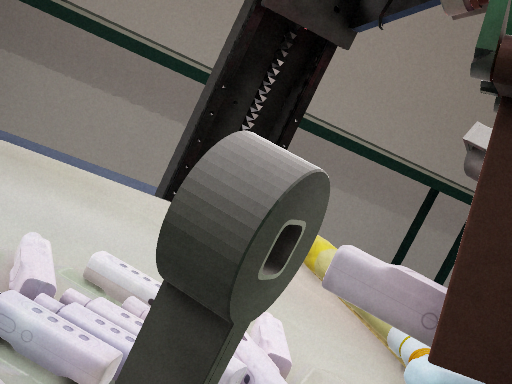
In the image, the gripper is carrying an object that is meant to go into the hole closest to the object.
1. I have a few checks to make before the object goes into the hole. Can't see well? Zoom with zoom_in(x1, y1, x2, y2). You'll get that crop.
zoom_in(250, 154, 480, 384)
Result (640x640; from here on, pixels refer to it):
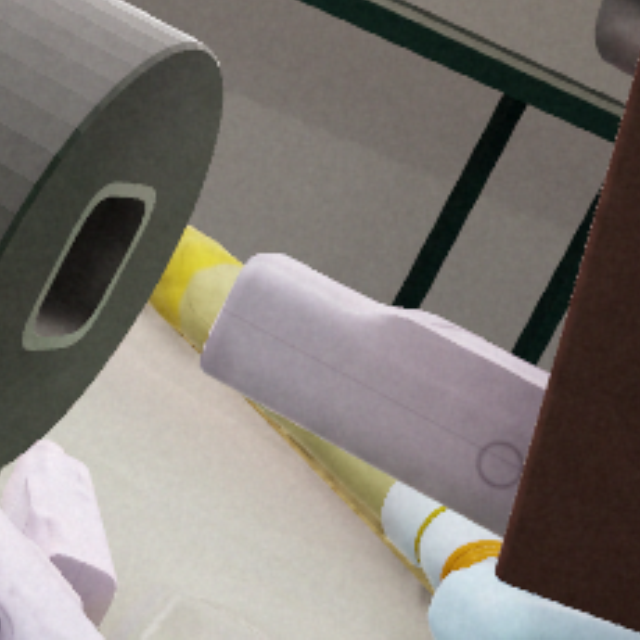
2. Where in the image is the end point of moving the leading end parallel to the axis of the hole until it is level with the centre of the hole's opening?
x=107, y=232
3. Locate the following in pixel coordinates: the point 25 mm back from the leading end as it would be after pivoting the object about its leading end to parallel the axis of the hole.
x=467, y=442
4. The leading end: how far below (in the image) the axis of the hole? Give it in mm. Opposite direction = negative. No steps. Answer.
-3.7
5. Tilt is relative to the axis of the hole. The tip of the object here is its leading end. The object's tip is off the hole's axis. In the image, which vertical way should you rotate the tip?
Up
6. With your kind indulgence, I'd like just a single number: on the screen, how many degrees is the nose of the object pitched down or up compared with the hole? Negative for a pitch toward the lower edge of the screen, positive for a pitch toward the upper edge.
-2°
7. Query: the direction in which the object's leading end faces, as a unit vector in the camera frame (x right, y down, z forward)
[-0.82, -0.43, 0.37]
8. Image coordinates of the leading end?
x=236, y=307
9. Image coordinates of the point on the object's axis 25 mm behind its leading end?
x=471, y=434
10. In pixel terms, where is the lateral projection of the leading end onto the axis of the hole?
x=219, y=341
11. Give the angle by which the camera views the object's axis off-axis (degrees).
76 degrees
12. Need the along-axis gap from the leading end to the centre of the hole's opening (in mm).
15.0 mm
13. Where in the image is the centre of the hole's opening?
x=91, y=266
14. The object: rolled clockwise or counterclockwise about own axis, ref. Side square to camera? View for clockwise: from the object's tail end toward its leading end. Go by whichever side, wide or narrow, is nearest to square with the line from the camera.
counterclockwise
